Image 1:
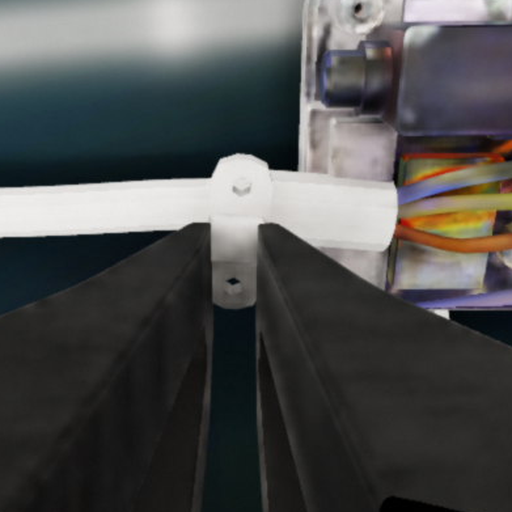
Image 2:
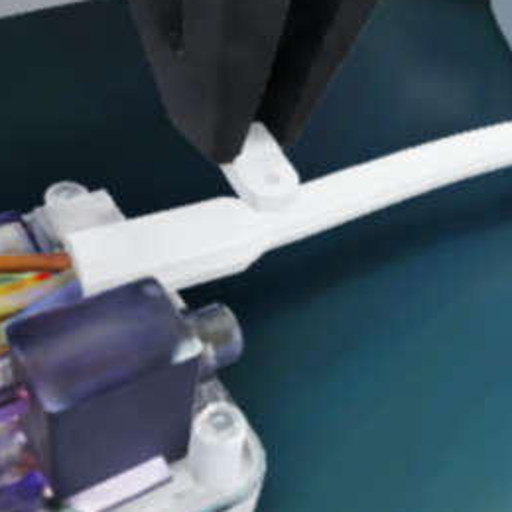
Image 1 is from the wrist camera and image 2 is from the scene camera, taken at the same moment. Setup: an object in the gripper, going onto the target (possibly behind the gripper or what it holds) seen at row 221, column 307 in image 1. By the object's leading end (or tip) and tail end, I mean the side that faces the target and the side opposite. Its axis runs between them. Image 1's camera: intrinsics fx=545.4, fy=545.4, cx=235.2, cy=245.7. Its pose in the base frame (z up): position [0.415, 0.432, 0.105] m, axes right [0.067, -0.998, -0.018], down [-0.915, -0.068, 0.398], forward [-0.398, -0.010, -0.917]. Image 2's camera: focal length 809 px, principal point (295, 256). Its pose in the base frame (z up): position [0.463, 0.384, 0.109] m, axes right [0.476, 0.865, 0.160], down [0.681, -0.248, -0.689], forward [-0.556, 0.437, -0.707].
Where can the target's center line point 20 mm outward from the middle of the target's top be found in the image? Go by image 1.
(324, 280)

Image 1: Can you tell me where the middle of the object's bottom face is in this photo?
(237, 230)

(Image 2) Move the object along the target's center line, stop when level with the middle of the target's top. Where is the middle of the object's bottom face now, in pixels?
(237, 214)

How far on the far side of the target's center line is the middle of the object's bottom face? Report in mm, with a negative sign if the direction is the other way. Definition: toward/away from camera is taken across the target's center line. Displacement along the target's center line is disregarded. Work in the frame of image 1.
-4

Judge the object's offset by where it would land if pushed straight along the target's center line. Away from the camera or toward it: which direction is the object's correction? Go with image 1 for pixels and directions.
Away from the camera.

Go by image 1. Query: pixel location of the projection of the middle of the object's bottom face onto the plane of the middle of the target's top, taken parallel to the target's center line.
(238, 205)

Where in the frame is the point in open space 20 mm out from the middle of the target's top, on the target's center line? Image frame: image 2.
(172, 111)

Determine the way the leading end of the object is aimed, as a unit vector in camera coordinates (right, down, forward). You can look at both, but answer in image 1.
[0.02, -0.38, 0.93]

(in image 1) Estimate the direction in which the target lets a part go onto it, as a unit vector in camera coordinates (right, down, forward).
[0.02, -0.40, 0.92]

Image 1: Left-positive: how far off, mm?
10 mm

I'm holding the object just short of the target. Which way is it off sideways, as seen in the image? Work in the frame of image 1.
Left.

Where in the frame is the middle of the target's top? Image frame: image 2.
(165, 223)

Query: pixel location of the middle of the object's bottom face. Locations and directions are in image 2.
(245, 162)

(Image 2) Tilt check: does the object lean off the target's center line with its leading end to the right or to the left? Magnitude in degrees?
left, 0.7 degrees
